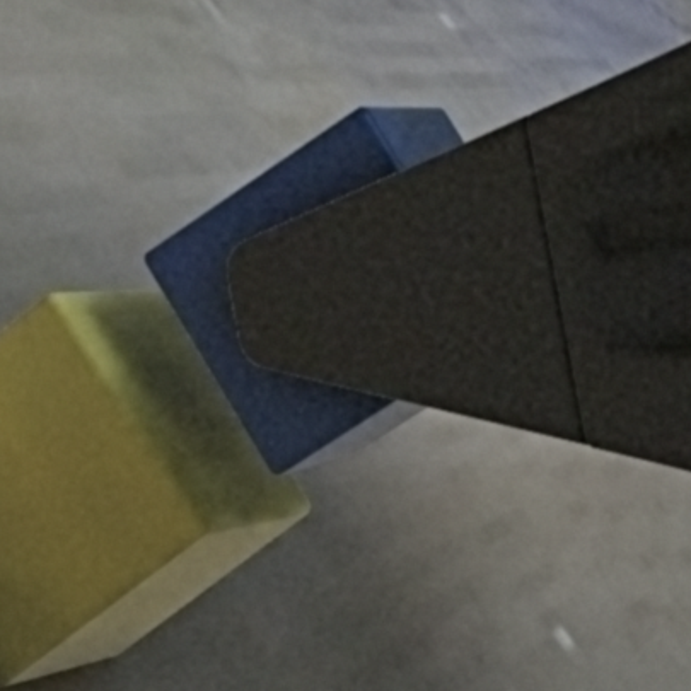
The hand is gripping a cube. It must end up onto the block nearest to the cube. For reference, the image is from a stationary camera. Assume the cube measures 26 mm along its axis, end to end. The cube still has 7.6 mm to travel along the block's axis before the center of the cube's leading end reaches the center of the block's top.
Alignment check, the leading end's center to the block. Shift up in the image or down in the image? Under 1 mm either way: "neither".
neither
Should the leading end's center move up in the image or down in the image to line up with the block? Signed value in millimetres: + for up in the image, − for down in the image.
0.4
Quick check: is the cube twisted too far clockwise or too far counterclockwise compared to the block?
counterclockwise
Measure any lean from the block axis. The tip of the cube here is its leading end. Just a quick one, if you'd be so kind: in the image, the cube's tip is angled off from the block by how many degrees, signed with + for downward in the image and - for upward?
-4°
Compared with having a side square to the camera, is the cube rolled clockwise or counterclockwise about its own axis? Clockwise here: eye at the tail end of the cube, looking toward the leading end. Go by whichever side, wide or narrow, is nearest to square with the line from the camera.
clockwise
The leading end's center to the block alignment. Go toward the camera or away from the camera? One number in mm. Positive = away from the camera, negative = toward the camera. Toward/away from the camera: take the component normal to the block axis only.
-0.7
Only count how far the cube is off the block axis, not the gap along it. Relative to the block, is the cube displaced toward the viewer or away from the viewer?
Away from the viewer
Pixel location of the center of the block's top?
[188, 401]
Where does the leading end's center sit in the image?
[251, 357]
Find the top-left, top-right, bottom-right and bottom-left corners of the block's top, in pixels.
[49, 287], [169, 284], [318, 508], [208, 531]
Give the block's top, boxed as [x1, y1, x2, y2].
[49, 284, 318, 531]
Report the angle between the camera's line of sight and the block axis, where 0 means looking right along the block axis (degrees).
69
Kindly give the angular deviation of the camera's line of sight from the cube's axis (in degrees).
71
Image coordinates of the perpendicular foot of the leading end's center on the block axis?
[247, 355]
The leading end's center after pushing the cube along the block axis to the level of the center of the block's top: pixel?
[192, 403]
